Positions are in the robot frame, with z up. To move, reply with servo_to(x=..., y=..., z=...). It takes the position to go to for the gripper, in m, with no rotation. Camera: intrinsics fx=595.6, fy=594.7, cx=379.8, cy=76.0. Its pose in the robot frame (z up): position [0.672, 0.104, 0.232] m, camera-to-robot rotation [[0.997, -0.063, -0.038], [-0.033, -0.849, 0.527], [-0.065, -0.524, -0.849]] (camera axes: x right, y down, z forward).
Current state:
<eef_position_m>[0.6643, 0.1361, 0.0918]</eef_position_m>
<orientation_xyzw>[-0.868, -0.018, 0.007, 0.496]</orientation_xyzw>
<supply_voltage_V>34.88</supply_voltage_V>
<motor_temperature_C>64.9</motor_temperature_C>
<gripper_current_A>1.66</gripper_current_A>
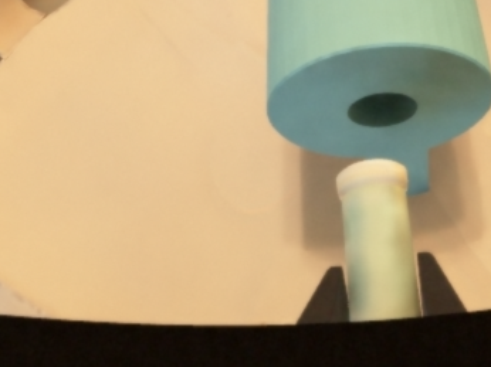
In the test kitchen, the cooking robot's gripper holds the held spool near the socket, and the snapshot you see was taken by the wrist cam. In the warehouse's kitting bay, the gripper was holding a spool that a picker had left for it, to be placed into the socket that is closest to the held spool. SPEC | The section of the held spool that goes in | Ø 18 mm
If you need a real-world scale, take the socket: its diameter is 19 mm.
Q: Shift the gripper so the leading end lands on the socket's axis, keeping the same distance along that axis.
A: servo_to(x=0.6689, y=0.1364, z=0.0937)
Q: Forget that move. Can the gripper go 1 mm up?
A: servo_to(x=0.6643, y=0.1361, z=0.0928)
